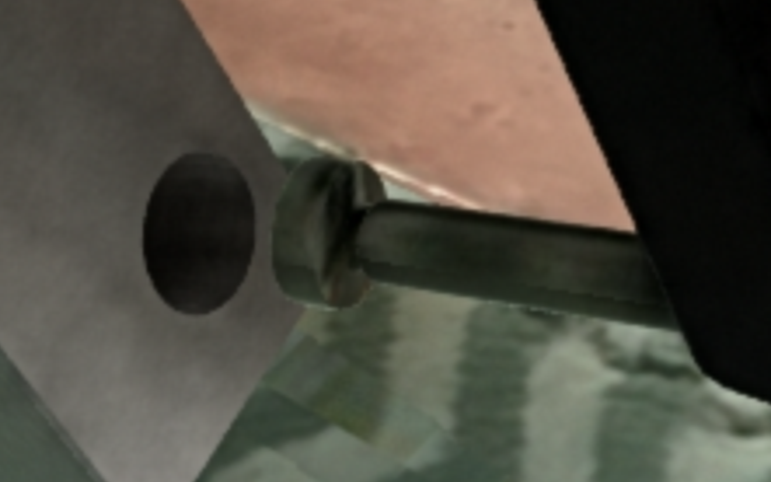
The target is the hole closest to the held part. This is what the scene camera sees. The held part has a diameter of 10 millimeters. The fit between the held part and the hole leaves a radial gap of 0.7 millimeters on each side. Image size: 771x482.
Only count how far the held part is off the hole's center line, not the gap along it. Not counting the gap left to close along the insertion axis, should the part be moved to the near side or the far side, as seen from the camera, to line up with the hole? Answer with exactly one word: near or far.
near

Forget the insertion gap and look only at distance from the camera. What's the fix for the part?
Move it toward the camera.

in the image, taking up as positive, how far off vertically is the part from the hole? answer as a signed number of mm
+0.9 mm

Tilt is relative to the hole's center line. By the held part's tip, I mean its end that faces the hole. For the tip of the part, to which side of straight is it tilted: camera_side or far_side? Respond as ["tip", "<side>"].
["tip", "camera_side"]

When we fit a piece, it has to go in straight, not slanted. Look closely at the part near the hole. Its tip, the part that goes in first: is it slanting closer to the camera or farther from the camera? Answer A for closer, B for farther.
A

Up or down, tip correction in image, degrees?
Down 3°
